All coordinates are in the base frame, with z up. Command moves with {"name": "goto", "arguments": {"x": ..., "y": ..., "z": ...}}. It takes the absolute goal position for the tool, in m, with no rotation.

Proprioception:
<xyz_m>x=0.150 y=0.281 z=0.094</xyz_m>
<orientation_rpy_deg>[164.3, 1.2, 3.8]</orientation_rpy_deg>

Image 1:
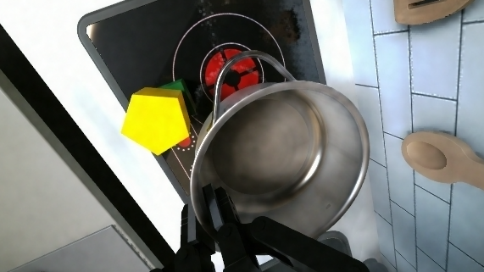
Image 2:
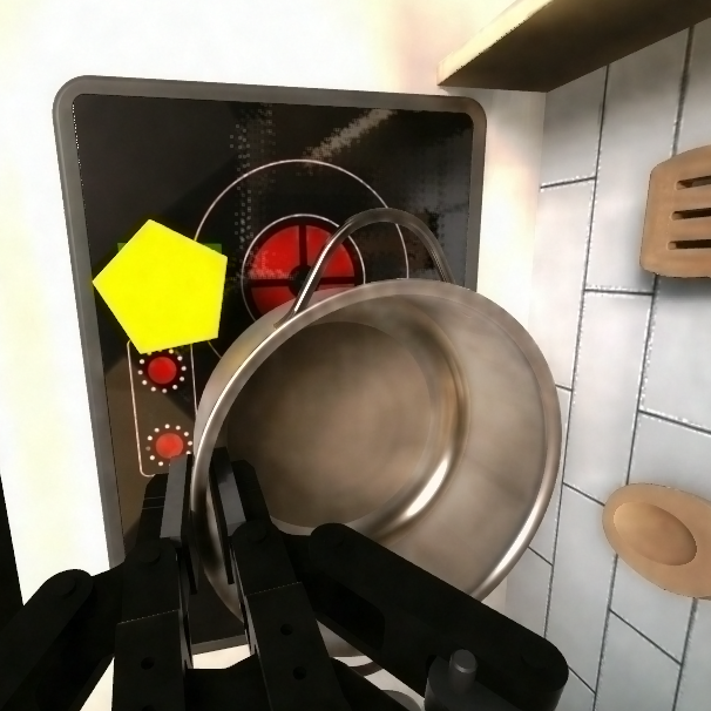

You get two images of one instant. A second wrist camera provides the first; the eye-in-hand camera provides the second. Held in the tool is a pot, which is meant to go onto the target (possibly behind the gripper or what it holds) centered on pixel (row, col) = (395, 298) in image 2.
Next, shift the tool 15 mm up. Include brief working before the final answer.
Now at x=0.150 y=0.281 z=0.094
Move by x=0.000 y=0.000 z=0.015
x: 0.150 + 0.000 = 0.150
y: 0.281 + 0.000 = 0.281
z: 0.094 + 0.015 = 0.109
Answer: {"name": "goto", "arguments": {"x": 0.150, "y": 0.281, "z": 0.109}}
